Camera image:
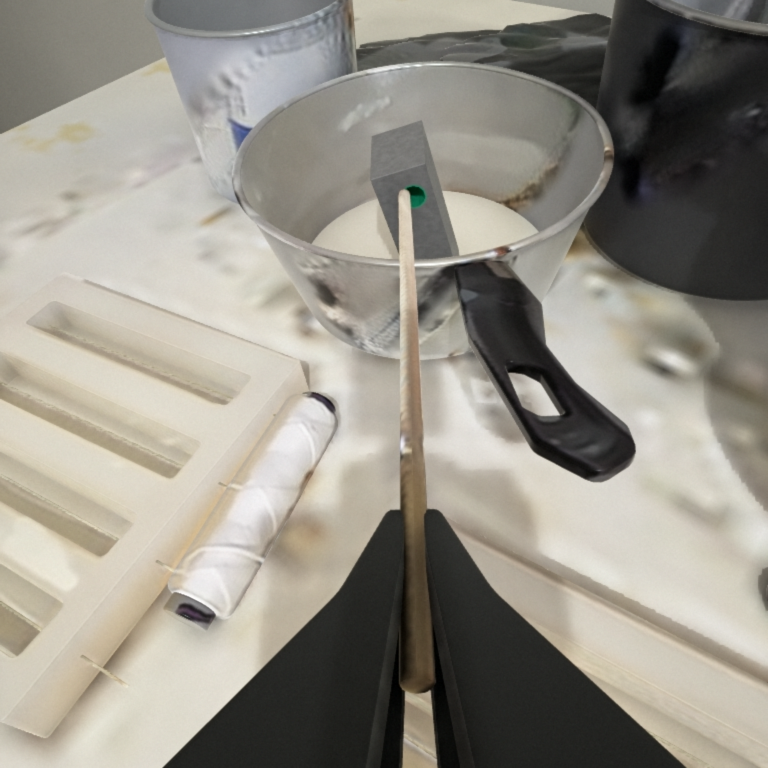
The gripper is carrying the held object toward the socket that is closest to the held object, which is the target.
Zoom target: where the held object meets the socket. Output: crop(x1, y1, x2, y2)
crop(360, 130, 460, 230)
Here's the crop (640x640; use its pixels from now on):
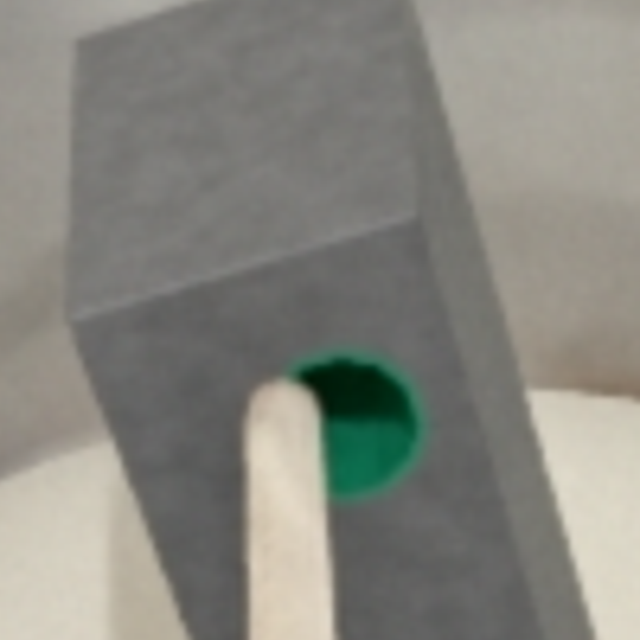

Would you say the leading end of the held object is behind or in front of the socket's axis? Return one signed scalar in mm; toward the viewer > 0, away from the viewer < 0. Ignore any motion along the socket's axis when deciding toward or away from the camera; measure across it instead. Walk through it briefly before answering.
Leading end at (282, 413), socket at (342, 426)
Gap along the axis ≈ 4.4 mm
Pushed straight in, it lands at (281, 379)
Its miss has a component of 50.5 px toward the viewer
Scale that way ≈ 12.25 px/mm
Offset = 50.5 / 12.25 = 4.1 mm
Answer: 4.1

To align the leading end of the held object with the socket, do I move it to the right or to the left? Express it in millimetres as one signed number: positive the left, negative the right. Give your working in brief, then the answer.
Leading end at (282, 413), socket at (342, 426)
Gap along the axis ≈ 4.4 mm
Pushed straight in, it lands at (281, 379)
Its miss has a component of 58.7 px to the left
Scale that way ≈ 13.74 px/mm
Offset = 58.7 / 13.74 = 4.3 mm
Answer: -4.3

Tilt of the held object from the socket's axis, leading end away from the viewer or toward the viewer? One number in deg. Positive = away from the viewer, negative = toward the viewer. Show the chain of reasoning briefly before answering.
If it were straight, the held object would be seen about 32° from end-on
It's seen about 17° from end-on
Its back end leans 32 - 17 = 15° toward the viewer, so its leading end points away from the viewer
Answer: 15

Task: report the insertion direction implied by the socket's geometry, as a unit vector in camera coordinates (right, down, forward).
[0.00, -0.76, 0.65]

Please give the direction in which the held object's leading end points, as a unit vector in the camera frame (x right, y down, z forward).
[0.02, -0.57, 0.82]

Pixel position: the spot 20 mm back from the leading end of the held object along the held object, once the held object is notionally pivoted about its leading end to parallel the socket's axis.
(288, 575)

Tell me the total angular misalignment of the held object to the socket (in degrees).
15 degrees
